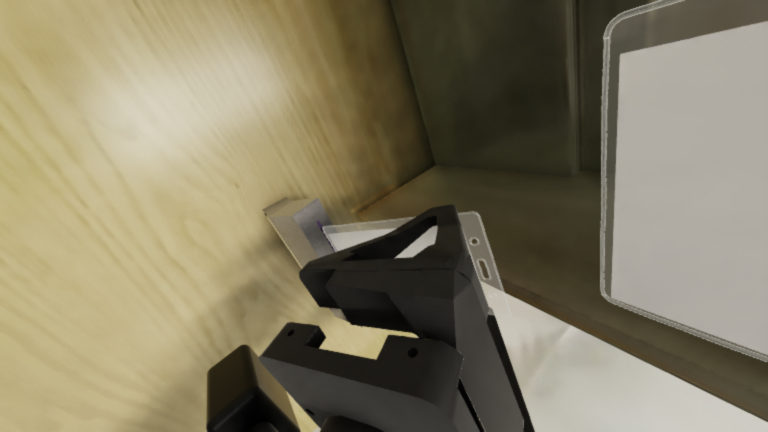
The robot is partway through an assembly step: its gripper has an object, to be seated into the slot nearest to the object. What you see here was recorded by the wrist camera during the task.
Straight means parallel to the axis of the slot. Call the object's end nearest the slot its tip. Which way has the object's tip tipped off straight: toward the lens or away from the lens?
Toward the lens, by 4°.

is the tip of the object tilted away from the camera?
no

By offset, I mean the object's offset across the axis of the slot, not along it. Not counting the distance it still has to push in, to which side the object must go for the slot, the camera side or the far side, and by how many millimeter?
To the far side, 4 mm.

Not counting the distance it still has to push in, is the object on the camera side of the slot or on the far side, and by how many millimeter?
On the camera side, 4 mm.

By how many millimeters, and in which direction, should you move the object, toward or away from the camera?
4 mm away from the camera

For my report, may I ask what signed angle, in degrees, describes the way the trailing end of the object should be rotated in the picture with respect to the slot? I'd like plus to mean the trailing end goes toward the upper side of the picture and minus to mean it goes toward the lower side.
-5°

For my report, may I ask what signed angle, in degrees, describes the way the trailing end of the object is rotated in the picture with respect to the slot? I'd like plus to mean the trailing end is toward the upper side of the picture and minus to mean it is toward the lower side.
+5°
